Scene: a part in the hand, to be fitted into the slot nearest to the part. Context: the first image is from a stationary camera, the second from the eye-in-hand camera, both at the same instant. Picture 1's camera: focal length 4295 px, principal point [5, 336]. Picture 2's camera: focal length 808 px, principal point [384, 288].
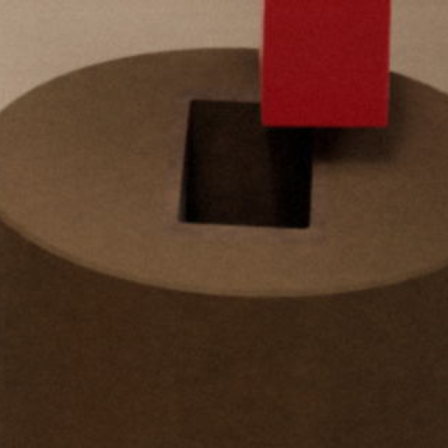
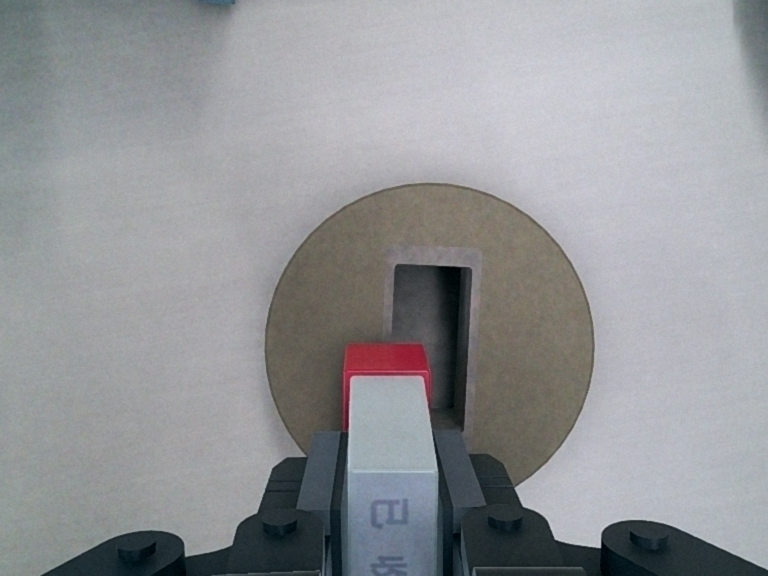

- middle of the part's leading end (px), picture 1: [321, 85]
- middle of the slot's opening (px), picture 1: [248, 162]
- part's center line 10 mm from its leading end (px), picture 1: [322, 18]
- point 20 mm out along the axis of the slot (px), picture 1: [254, 32]
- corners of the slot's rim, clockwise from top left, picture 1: [190, 99], [315, 105], [309, 229], [176, 222]
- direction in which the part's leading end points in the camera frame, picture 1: [0.00, 0.93, 0.36]
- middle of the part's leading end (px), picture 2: [384, 424]
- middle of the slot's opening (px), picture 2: [429, 348]
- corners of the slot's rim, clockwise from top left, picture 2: [394, 263], [472, 267], [463, 433], [386, 429]
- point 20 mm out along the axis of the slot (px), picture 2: [434, 360]
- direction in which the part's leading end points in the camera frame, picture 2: [-0.02, -0.18, 0.98]
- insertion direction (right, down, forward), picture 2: [0.01, -0.04, 1.00]
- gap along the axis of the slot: 4.1 mm
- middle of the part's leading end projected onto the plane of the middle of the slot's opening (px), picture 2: [384, 420]
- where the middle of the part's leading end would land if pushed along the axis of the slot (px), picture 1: [319, 111]

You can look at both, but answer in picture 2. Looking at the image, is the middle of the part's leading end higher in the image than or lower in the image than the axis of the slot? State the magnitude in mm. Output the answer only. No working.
16.9 mm lower

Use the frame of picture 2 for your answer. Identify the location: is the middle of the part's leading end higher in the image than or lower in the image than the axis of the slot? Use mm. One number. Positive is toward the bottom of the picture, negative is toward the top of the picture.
16.9

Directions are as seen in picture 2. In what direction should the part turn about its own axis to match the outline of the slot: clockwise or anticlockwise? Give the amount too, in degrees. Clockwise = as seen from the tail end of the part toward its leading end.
2° clockwise

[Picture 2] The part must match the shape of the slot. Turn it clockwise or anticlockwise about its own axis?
clockwise

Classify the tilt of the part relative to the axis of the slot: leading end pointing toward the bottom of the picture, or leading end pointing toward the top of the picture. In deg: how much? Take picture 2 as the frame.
8° up

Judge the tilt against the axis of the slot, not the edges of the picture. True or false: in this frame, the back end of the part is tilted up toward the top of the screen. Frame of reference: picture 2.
False

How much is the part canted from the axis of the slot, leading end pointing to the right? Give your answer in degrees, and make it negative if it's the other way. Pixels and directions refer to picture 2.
-1

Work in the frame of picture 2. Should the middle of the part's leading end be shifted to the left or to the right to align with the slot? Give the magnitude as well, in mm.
10.4 mm right
